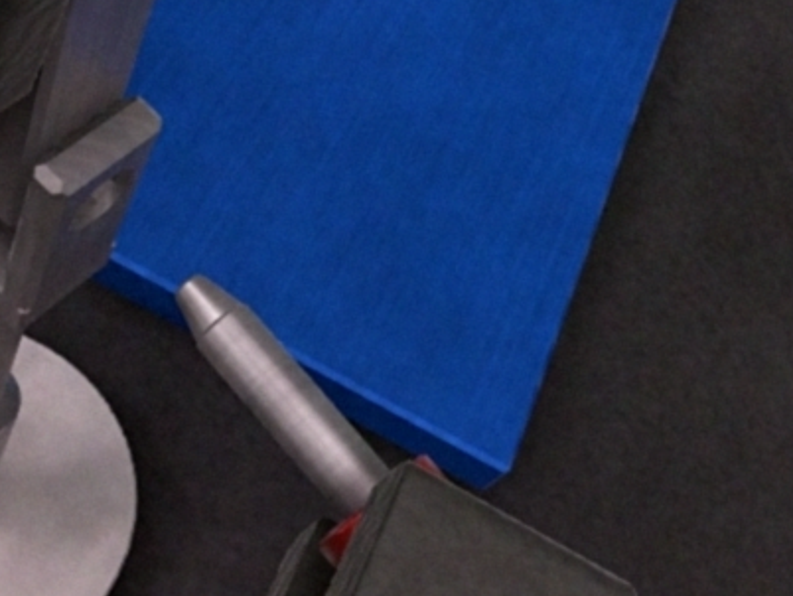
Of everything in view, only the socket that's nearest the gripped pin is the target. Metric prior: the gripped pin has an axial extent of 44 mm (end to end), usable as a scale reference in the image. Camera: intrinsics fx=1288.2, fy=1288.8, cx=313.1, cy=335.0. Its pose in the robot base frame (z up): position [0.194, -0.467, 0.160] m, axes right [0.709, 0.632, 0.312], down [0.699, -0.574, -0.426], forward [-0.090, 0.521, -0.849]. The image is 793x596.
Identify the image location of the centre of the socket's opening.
[100, 199]

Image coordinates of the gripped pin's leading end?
[186, 283]

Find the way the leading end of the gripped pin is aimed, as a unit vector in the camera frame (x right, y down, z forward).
[-0.65, -0.75, 0.10]

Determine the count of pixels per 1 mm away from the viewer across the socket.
3.1

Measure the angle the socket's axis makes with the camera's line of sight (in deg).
75°

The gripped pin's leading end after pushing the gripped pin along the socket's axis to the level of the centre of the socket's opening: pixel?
[86, 182]

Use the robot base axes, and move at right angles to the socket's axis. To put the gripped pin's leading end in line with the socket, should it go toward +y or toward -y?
+y

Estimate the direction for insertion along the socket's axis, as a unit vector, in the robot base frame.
[-1.00, 0.00, 0.03]

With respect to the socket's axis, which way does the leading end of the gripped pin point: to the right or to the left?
Right

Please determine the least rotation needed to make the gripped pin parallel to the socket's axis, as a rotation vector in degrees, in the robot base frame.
[0, 0, 4]

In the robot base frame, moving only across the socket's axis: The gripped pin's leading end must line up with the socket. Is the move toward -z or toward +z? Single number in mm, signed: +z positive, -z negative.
-6

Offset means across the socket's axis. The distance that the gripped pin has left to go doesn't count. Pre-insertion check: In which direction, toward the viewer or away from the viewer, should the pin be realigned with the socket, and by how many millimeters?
Away from the viewer, 7 mm

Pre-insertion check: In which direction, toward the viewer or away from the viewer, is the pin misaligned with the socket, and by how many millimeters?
Toward the viewer, 7 mm
